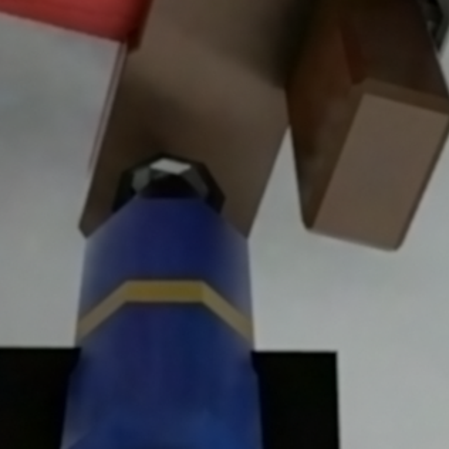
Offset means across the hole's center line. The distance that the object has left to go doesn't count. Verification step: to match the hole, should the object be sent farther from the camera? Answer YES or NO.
YES
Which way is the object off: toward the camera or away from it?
Toward the camera, 3.2 mm.
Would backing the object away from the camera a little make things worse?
No
